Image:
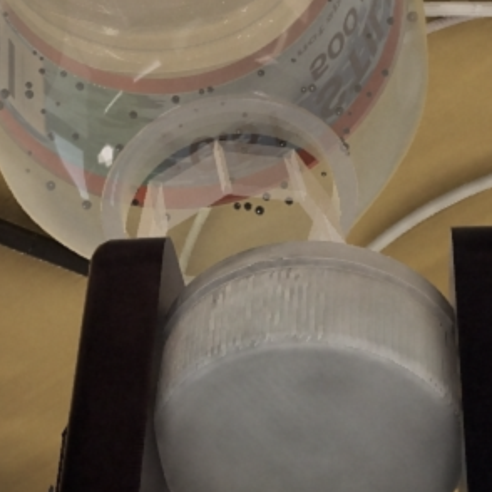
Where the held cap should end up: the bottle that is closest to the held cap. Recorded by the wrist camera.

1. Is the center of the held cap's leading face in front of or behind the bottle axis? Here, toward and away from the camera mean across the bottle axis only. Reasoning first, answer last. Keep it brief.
Leading end at [311, 361], bottle at [243, 266]
Gap along the axis ≈ 24.7 mm
Pushed straight on, it lands at [270, 205]
Its miss has a component of 53.2 px toward the viewer
Scale that way ≈ 7.13 px/mm
Offset = 53.2 / 7.13 = 7.5 mm
Answer: In front
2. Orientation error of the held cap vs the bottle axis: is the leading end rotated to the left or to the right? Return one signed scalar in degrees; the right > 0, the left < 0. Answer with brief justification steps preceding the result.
Leading end at [311, 361]
10 mm back along its center line: [308, 439]
If it were straight, that would be at [332, 439]
The difference has a component of 23.6 px to the left
At about 11.54 px/mm, that's 23.6 / 11.54 = 2.0 mm
Its back end leans asin(2.0 / 10) = 12° that way, so its leading end points to the right
Answer: 12
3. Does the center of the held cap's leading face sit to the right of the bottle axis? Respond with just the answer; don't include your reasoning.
Yes
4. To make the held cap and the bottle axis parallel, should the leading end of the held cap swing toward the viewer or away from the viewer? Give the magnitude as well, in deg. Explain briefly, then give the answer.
Leading end at [311, 361]
10 mm back along its center line: [308, 439]
If it were straight, that would be at [332, 439]
The difference has a component of 3.9 px toward the viewer
At about 7.77 px/mm, that's 3.9 / 7.77 = 0.5 mm
Its back end leans asin(0.5 / 10) = 3° that way, so its leading end points away from the viewer
Answer: Toward, 3°
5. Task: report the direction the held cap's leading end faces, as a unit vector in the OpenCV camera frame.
[0.10, -0.63, 0.77]
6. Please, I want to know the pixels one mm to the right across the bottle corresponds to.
8.9
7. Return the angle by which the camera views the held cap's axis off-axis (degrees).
43°
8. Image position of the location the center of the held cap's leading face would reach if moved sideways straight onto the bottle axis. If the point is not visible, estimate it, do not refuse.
[278, 425]
